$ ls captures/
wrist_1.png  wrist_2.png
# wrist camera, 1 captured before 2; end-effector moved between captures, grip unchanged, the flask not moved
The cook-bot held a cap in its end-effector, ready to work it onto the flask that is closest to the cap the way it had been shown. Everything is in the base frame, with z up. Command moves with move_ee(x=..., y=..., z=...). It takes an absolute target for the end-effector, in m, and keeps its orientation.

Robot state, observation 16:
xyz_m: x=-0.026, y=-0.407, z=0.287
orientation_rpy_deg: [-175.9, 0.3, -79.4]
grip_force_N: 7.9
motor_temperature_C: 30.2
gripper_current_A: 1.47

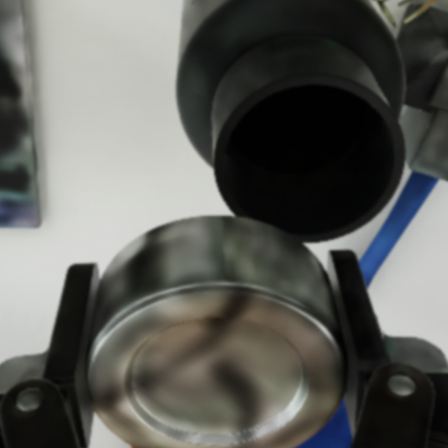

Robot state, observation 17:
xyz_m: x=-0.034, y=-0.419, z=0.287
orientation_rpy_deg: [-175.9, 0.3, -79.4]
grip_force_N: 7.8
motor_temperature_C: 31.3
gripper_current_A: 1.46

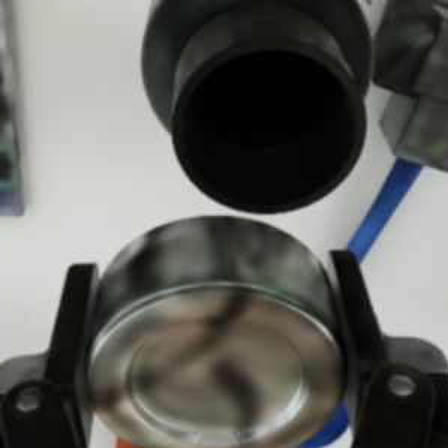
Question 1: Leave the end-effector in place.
move_ee(x=-0.034, y=-0.419, z=0.287)
